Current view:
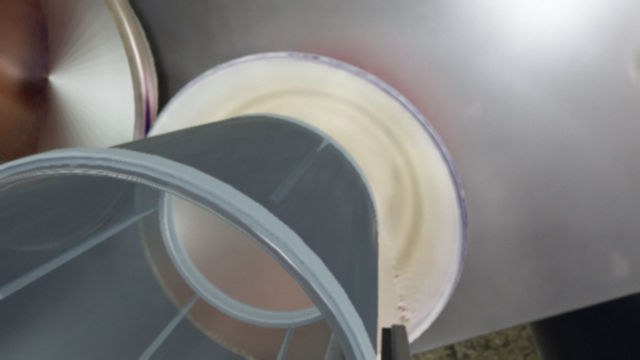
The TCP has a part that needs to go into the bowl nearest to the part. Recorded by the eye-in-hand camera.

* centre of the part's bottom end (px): (269, 221)
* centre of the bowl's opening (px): (288, 230)
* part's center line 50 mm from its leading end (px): (238, 260)
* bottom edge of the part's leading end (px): (272, 316)
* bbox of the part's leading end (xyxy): [168, 113, 378, 317]
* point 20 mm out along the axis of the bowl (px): (278, 244)
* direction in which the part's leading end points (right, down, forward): [0.20, -0.29, 0.94]
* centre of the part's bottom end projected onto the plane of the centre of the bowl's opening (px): (271, 219)
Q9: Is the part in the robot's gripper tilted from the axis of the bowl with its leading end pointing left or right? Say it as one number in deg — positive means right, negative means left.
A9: 0
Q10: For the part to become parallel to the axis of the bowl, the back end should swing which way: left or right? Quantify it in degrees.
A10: 0 degrees
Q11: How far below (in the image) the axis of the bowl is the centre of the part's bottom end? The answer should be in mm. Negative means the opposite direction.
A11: -5.9
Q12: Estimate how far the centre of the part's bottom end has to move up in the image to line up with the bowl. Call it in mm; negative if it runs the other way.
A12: -5.9
